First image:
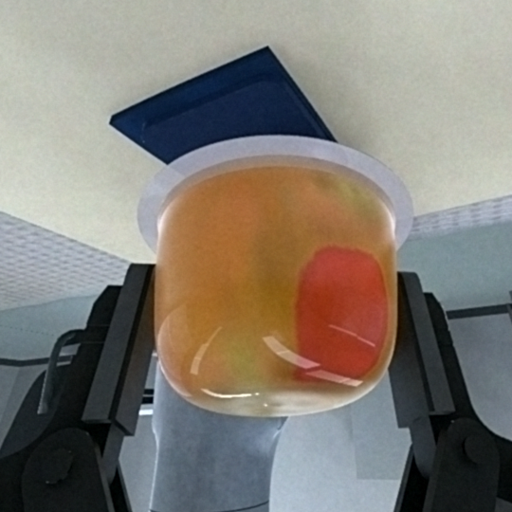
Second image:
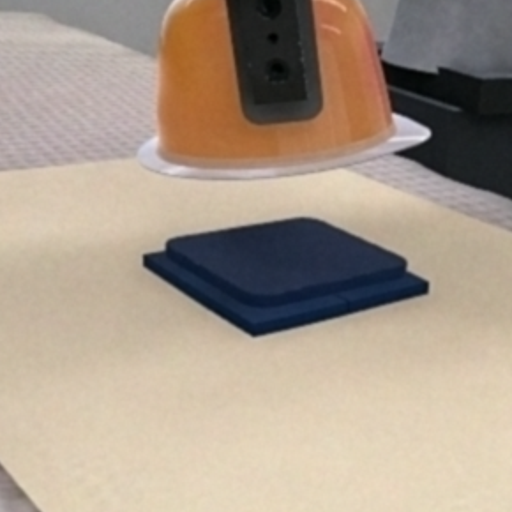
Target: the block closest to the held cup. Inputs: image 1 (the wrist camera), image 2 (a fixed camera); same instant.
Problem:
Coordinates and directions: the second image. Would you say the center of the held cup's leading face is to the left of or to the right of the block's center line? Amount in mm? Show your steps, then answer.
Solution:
Leading end at [285, 140], block at [286, 250]
Gap along the axis ≈ 32.9 mm
Pushed straight on, it lands at [282, 240]
Its miss has a component of 4.2 px to the left
Scale that way ≈ 3.11 px/mm
Offset = 4.2 / 3.11 = 1.4 mm
=> Left, 1.4 mm
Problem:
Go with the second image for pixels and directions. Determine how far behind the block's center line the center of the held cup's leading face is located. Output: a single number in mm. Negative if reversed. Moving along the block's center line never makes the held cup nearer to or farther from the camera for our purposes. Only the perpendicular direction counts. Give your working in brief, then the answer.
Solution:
The second image: leading end at [285, 140], block at [286, 250]
The first image: leading end at [276, 235], block at [248, 156]
Let g be the gap along the axis, d the offset away from the second image's camera, and s the offset to the right in the second image
s ≈ -1.4 mm
In the second image it looks 34.5 mm out along the axis: 0.95 g + 0.32 d = 34.5
In the first image it looks 10.6 mm across the axis (right is positive): 1.0 d + 0.01 s = 10.6
Solving: g = 32.7 mm, d = 10.6 mm
=> 10.6
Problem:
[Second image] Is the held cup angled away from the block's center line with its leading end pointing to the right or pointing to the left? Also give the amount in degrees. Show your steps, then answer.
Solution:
Leading end at [285, 140]
10 mm back along its center line: [282, 109]
If it were straight, that would be at [286, 109]
The difference has a component of 4.6 px to the left
At about 3.24 px/mm, that's 4.6 / 3.24 = 1.4 mm
Its back end leans asin(1.4 / 10) = 8° that way, so its leading end points to the right
=> Right, 8°
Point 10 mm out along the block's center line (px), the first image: [247, 178]
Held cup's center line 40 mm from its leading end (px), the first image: [274, 368]
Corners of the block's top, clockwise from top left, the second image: [154, 239], [310, 214], [418, 262], [255, 298]
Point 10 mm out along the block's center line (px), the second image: [287, 220]
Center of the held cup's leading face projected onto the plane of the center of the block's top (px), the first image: [276, 155]
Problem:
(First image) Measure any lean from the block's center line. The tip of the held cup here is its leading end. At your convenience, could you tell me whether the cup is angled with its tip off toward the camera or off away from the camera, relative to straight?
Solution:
Away
